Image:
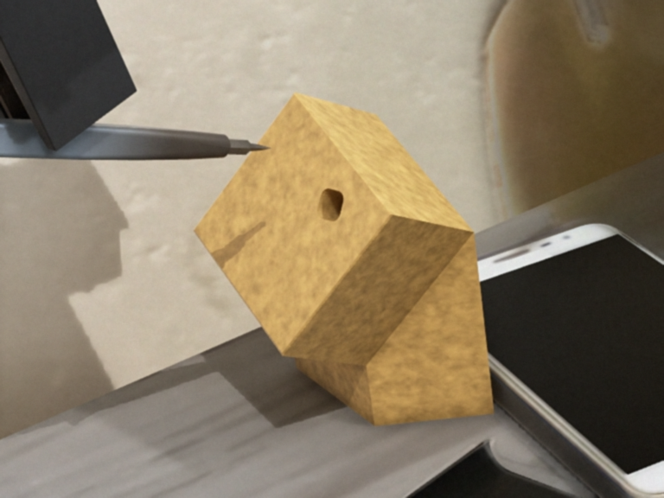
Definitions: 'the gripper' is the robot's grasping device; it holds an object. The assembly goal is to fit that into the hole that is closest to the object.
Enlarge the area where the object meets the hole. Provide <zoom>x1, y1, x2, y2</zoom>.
<zoom>150, 90, 380, 320</zoom>
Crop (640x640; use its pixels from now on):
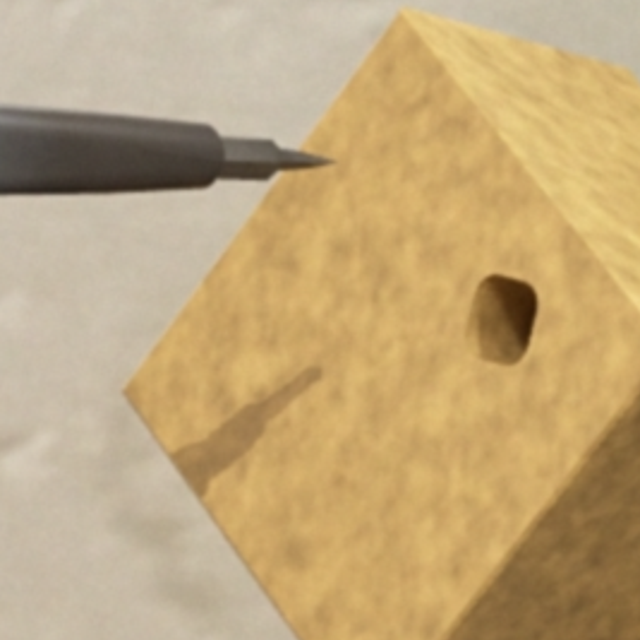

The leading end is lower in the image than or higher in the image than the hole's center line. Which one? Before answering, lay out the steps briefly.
Leading end at [329, 160], hole at [501, 320]
Gap along the axis ≈ 28.1 mm
Pushed straight in, it lands at [520, 206]
Its miss has a component of 115.0 px up in the image
Scale that way ≈ 10.2 px/mm
Offset = 115.0 / 10.2 = 11.3 mm
=> higher

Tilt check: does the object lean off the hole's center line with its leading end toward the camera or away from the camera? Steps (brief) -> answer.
If it were straight, the object would be seen about 43° from end-on
It's seen about 52° from end-on
Its tail end leans 52 - 43 = 9° away from the camera, so its leading end points toward the camera
=> toward

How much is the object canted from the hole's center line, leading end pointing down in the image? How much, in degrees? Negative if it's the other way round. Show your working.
Leading end at [329, 160]
30 mm back along its center line: [70, 150]
If it were straight, that would be at [107, 107]
The difference has a component of 49.8 px down in the image
At about 11.08 px/mm, that's 49.8 / 11.08 = 4.5 mm
Its tail end leans asin(4.5 / 30) = 9° that way, so its leading end points up in the image
=> -9

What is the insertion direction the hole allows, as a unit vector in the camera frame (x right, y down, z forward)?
[0.64, 0.12, 0.76]

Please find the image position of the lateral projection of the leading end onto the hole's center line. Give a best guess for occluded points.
[309, 279]
